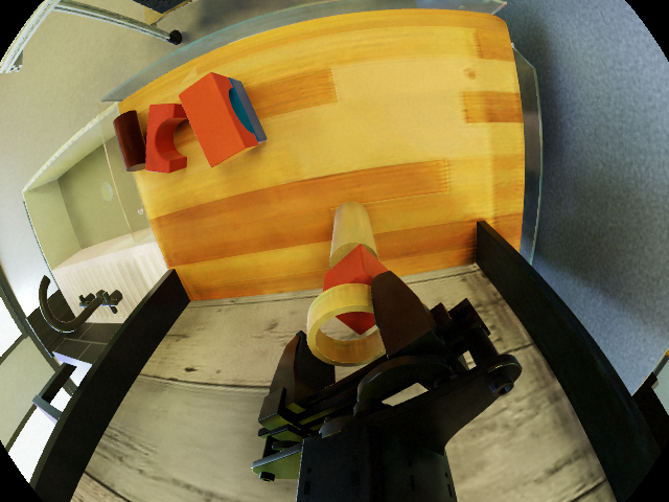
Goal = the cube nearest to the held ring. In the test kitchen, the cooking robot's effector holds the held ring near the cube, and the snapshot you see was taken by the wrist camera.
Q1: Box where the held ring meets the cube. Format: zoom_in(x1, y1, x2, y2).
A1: zoom_in(260, 170, 470, 380)
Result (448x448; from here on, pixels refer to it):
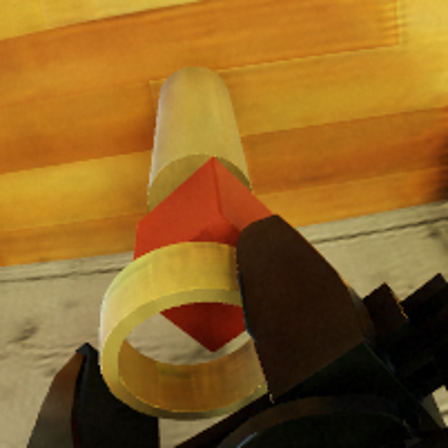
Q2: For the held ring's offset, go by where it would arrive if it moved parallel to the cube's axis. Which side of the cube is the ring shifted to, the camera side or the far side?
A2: The far side, 2 mm.
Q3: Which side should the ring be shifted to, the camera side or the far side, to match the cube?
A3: The camera side, 2 mm.
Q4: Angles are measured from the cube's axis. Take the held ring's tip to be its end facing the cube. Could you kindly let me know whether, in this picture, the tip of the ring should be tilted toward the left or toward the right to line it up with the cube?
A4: The tip should be tilted toward the right.
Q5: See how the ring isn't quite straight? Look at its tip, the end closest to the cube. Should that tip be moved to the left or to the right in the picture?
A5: Right
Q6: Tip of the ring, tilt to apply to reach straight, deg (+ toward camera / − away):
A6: -3°
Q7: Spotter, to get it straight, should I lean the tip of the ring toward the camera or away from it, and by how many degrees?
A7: Away from the camera, 3°
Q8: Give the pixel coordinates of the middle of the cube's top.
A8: (217, 291)
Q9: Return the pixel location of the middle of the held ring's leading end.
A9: (191, 314)
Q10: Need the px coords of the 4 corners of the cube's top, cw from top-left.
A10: (127, 290), (221, 213), (304, 290), (213, 355)
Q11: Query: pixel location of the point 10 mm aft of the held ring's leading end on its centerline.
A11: (196, 346)
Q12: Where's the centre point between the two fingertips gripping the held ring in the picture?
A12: (195, 323)
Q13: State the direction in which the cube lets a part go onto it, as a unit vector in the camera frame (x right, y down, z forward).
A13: [0.04, -0.43, 0.90]
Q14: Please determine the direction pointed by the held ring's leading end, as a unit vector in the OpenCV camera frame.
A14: [-0.05, -0.47, 0.88]
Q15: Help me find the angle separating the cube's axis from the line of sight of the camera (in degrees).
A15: 38 degrees
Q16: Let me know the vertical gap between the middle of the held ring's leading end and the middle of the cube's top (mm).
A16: 6 mm
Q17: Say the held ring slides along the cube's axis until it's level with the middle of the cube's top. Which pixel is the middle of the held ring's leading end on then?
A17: (191, 298)
